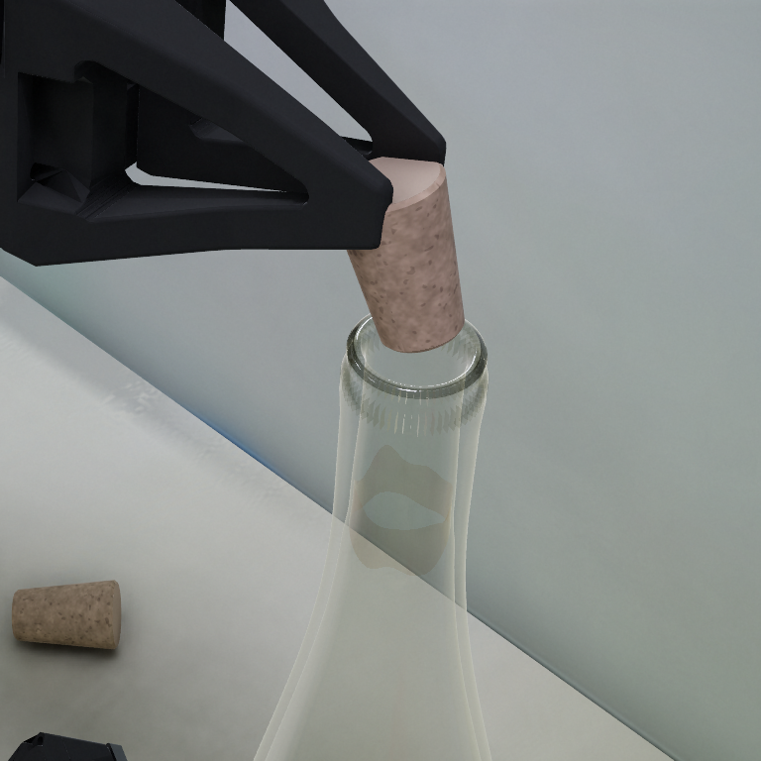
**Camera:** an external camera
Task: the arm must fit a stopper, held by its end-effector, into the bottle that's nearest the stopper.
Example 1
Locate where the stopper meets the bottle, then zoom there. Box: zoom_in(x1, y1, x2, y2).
zoom_in(290, 110, 610, 430)
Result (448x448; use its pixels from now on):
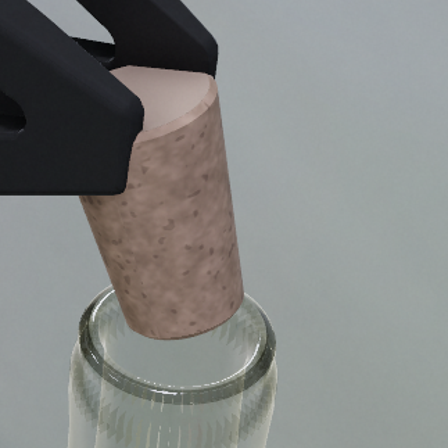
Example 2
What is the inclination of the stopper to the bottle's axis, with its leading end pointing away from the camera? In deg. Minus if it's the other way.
-10.4
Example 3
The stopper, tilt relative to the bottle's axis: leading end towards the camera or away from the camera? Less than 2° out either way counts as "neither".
towards
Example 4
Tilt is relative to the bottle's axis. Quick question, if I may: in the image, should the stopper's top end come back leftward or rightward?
It should come back 17.1° rightward.
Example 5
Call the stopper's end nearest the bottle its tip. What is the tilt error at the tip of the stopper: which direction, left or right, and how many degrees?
Right, 17.1°
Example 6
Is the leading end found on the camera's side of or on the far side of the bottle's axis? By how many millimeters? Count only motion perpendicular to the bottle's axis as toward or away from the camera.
1.6 mm to the camera's side
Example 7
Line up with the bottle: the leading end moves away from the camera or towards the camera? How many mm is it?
1.6 mm away
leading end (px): [186, 311]
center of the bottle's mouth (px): [178, 330]
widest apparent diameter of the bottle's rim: 156 px
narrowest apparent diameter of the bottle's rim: 102 px
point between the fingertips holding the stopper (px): [172, 118]
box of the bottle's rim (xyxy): [100, 279, 255, 383]
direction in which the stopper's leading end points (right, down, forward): [0.22, 0.84, 0.49]
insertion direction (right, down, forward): [-0.06, 0.74, 0.67]
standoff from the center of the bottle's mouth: 5.1 mm
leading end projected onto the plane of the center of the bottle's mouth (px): [183, 338]
